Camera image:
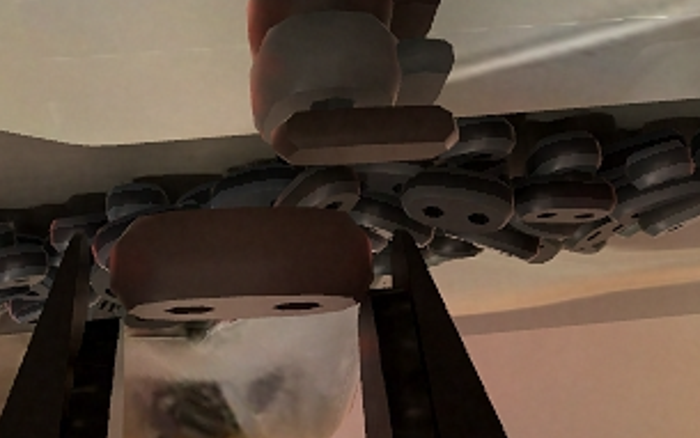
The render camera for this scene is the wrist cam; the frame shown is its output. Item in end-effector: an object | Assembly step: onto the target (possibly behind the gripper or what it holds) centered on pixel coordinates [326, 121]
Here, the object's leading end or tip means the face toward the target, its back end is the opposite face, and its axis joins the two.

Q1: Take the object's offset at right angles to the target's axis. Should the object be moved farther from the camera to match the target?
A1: Yes
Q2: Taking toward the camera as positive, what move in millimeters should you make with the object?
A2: -5.9 mm
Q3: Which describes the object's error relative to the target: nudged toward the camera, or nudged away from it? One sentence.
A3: It's nudged toward the camera.
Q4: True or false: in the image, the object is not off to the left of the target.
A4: False
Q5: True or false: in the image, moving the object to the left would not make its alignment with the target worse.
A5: False
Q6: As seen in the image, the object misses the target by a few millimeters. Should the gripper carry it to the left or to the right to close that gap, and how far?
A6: To the right, 8.4 mm
